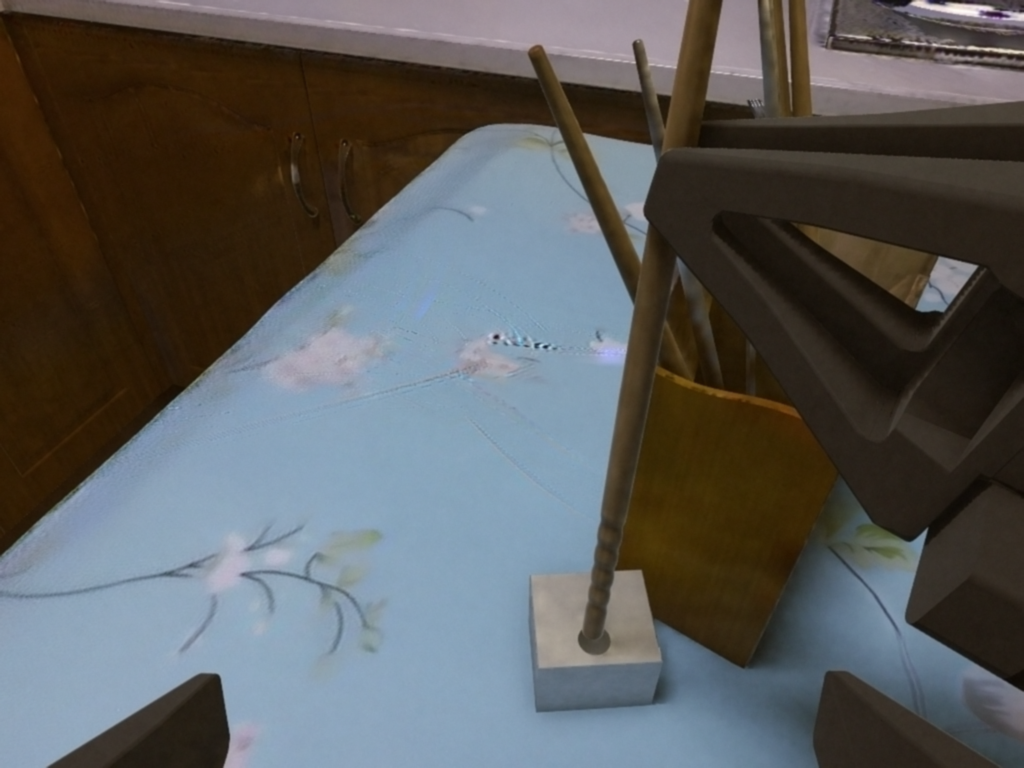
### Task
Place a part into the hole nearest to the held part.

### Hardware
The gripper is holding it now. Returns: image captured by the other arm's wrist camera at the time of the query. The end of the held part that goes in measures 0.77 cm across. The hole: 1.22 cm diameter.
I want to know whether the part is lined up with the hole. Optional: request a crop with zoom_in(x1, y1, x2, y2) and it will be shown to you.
zoom_in(520, 580, 630, 690)
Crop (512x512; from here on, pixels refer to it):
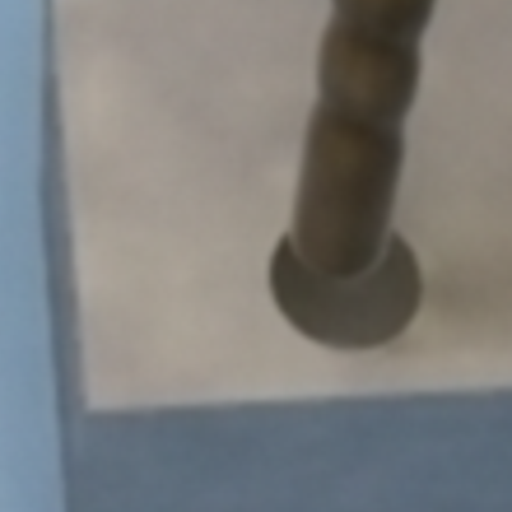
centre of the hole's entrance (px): (345, 278)
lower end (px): (337, 238)
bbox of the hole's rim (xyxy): [269, 209, 422, 350]
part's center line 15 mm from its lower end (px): (355, 134)
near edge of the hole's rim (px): (335, 349)
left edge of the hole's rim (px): (270, 264)
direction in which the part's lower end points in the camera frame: [-0.02, 0.74, 0.67]
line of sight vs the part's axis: 30.0 degrees
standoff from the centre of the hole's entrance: 12 mm
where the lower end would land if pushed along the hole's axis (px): (326, 318)
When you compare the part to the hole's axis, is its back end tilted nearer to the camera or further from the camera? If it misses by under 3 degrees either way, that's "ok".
ok
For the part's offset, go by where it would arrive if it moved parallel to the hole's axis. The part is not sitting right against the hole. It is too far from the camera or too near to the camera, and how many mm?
Too near to the camera, by 4 mm.
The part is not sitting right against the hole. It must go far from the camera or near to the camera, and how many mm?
Far from the camera, by 4 mm.
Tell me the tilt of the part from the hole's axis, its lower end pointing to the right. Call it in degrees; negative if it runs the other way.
-1.1
